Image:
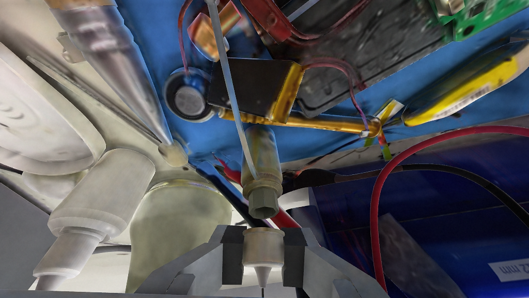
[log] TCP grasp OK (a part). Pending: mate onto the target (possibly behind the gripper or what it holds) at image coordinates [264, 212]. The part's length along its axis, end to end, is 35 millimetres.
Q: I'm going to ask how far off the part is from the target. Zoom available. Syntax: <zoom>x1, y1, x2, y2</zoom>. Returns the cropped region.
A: <zoom>150, 128, 320, 298</zoom>
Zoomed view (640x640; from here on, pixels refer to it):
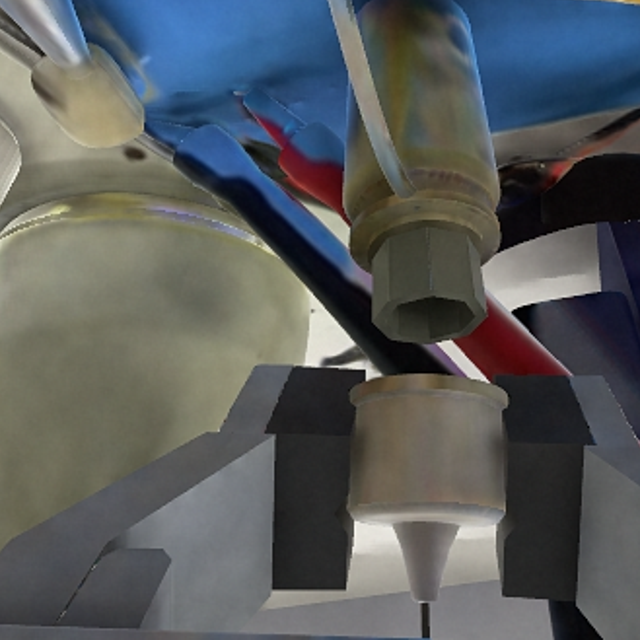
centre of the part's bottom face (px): [428, 397]
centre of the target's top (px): [430, 318]
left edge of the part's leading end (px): [349, 396]
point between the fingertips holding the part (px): [427, 414]
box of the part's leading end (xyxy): [349, 374, 507, 416]
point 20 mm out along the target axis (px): [444, 519]
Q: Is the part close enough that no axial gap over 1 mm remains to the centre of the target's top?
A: no
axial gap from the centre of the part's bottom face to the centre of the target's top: 5 mm
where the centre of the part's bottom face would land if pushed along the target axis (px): [425, 354]
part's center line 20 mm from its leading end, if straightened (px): [441, 608]
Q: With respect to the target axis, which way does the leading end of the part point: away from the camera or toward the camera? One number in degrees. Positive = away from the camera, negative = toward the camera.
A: -6
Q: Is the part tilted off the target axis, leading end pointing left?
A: no
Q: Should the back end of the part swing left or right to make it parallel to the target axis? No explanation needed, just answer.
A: right
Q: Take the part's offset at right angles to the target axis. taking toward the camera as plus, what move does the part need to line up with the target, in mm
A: +10 mm
